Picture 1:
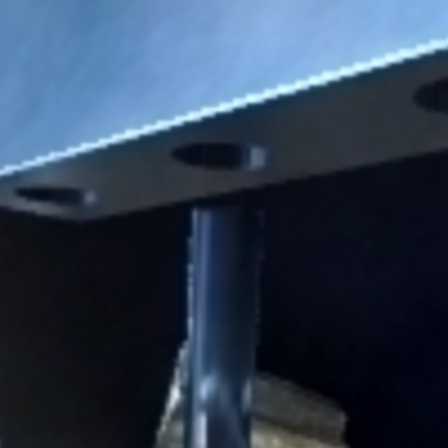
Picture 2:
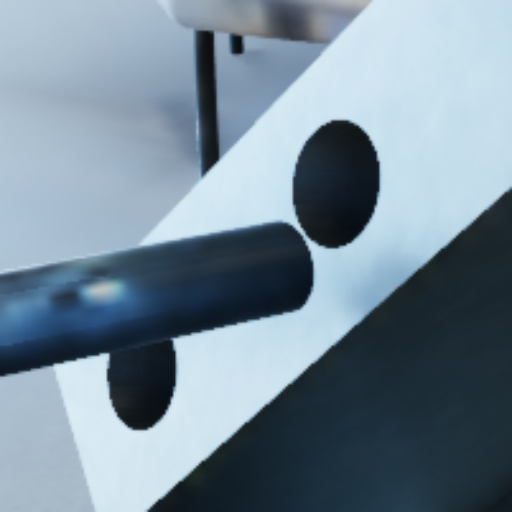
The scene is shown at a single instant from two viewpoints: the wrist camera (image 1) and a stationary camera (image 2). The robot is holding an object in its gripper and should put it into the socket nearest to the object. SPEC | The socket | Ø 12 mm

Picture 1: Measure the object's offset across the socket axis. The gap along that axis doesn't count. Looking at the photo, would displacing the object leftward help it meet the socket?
Yes

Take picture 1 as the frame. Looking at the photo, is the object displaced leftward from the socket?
No

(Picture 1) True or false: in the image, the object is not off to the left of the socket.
True

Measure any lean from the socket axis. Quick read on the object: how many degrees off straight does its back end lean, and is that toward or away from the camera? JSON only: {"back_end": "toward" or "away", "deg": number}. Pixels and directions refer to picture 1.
{"back_end": "away", "deg": 14}

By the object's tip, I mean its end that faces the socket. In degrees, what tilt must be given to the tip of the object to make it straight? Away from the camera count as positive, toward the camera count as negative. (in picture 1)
+14°

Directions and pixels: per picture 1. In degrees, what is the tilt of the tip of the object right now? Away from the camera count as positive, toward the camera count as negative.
-14°

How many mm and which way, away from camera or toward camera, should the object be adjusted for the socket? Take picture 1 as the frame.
7.9 mm toward the camera.

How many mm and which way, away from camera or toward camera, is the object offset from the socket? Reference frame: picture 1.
7.9 mm away from the camera.

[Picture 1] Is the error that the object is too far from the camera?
Yes
